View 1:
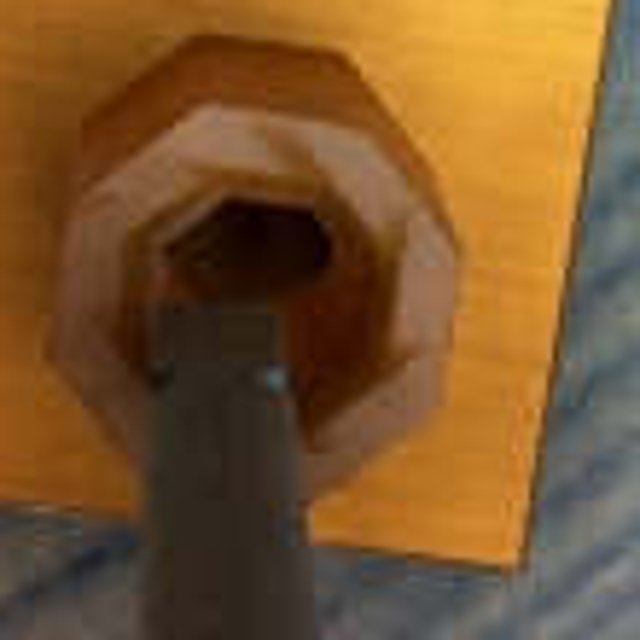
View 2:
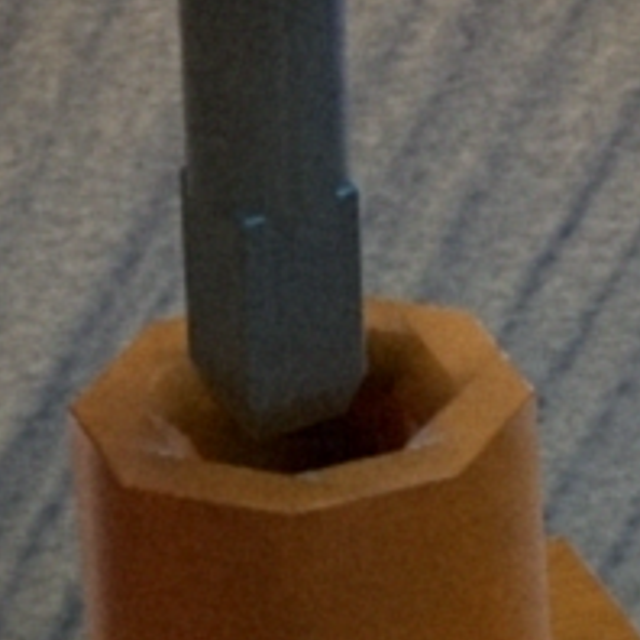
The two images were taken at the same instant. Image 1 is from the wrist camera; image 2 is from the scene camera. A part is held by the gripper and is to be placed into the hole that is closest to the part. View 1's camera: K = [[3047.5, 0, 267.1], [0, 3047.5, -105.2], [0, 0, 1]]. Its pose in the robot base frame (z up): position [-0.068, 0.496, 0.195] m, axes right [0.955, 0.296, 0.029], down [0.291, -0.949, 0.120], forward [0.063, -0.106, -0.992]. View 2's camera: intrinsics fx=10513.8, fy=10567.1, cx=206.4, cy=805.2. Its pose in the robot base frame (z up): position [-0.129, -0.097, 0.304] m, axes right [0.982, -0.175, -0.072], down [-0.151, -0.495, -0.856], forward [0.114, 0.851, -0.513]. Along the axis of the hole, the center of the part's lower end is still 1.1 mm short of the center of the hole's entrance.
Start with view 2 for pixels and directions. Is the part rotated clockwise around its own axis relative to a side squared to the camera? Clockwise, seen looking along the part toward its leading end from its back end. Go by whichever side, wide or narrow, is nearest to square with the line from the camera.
No
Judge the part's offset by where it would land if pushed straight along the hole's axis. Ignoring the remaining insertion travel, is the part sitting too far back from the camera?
No.
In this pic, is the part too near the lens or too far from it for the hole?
Too near
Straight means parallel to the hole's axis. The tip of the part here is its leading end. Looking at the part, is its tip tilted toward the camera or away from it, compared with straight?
away
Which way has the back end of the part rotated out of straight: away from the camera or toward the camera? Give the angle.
Toward the camera, 3°
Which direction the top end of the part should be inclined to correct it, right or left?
It should be inclined to the left.
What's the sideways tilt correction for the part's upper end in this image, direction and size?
Left, 2°
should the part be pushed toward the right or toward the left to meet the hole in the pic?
toward the right
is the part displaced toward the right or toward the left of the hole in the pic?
toward the left
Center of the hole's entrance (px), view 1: (256, 308)
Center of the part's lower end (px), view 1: (216, 346)
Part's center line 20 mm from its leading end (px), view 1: (221, 459)
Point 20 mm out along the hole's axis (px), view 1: (264, 395)
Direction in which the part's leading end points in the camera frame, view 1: [-0.03, -0.19, 0.98]
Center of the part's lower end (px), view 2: (278, 407)
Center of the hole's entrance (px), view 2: (300, 396)
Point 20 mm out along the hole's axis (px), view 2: (278, 98)
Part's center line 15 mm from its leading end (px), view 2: (269, 190)
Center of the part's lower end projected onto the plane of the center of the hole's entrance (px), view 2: (280, 423)
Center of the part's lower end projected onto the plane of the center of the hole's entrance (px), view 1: (216, 341)
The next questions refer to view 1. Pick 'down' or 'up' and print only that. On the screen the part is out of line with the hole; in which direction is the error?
down
